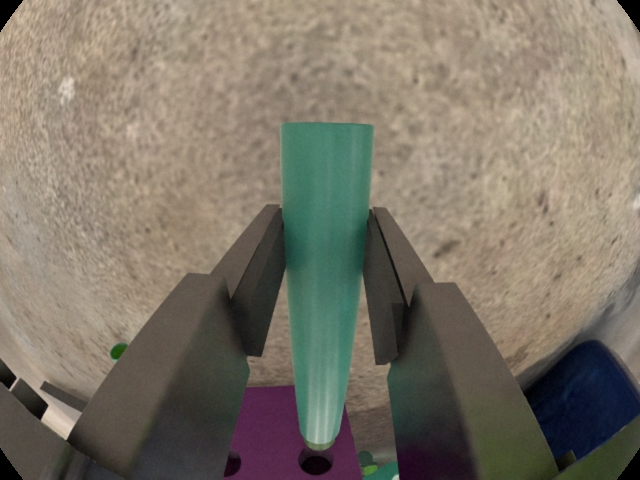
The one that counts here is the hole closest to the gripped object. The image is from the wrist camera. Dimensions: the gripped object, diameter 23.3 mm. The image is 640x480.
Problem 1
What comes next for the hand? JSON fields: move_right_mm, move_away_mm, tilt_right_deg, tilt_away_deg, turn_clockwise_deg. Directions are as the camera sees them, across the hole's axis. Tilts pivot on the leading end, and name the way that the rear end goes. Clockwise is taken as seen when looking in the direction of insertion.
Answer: {"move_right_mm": -2.7, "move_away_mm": -7.8, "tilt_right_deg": -1, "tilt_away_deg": -2, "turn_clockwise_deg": 0}
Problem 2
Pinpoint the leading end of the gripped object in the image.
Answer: (319, 437)
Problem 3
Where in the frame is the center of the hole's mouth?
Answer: (315, 459)
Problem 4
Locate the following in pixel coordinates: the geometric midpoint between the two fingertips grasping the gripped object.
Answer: (325, 230)
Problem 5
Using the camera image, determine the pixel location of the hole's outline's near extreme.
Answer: (316, 475)
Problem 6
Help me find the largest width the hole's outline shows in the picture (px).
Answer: 36 px
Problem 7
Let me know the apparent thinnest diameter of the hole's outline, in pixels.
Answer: 31 px
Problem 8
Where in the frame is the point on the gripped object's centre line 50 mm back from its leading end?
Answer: (320, 402)
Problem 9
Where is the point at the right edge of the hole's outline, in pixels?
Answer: (333, 459)
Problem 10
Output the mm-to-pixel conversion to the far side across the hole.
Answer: 1.2
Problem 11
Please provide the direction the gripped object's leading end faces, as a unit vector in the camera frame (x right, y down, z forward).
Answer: [-0.01, 0.90, 0.43]
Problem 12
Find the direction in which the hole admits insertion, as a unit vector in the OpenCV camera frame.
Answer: [0.00, 0.89, 0.46]
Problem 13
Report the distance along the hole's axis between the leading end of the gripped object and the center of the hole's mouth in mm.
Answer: Unclear when looking along the axis: about 27 to 49 mm. A side view would help.
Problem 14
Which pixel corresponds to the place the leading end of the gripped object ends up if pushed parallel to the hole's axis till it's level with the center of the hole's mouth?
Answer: (319, 450)
